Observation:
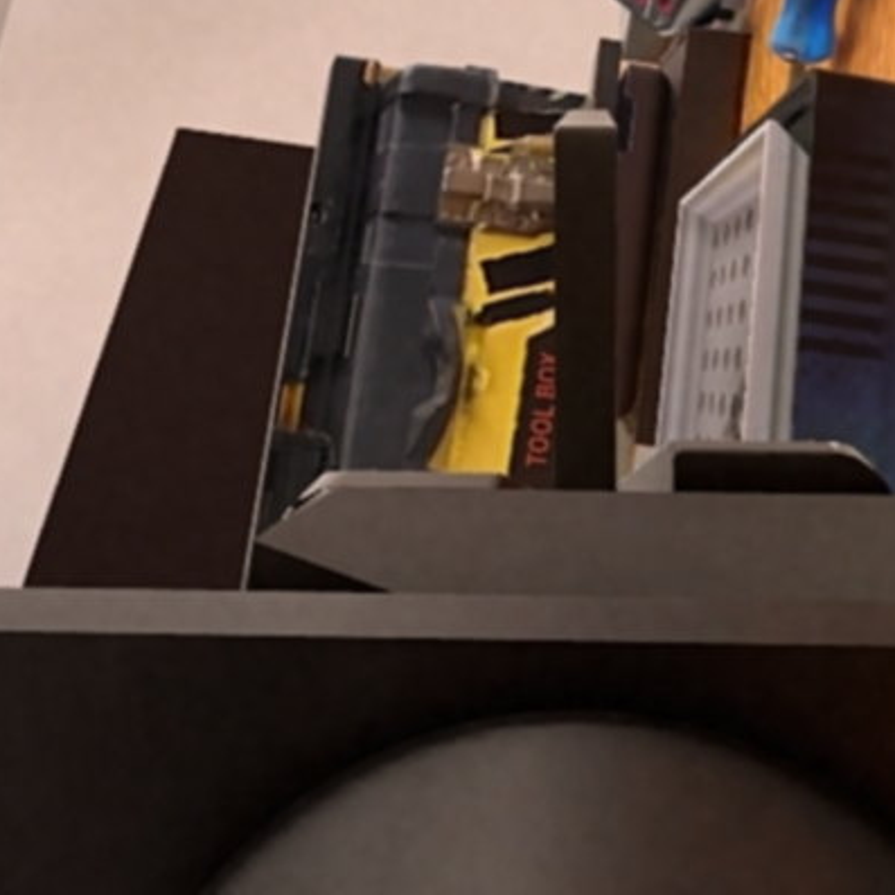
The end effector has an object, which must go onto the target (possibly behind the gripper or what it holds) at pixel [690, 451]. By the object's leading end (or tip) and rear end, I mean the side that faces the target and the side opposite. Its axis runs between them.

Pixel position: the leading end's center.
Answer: [610, 440]
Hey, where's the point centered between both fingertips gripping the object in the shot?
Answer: [588, 539]
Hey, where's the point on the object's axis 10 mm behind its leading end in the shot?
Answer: [563, 440]
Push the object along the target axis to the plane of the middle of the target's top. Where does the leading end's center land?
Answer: [693, 451]
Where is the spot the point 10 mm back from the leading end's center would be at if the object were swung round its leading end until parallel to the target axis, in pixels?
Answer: [564, 434]
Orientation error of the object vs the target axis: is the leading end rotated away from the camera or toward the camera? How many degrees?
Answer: 6.6 degrees toward
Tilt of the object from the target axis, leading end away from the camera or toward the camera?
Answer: Toward
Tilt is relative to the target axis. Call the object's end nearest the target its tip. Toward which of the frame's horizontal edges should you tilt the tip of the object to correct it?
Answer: Toward the bottom edge
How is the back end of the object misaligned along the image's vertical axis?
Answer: Tilted down
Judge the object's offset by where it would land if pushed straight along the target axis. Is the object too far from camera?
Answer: No
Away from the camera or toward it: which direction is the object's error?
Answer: Toward the camera.
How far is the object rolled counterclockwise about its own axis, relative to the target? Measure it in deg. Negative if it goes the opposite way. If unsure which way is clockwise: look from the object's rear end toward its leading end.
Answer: -19.0
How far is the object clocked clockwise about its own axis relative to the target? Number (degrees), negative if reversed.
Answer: 19.0
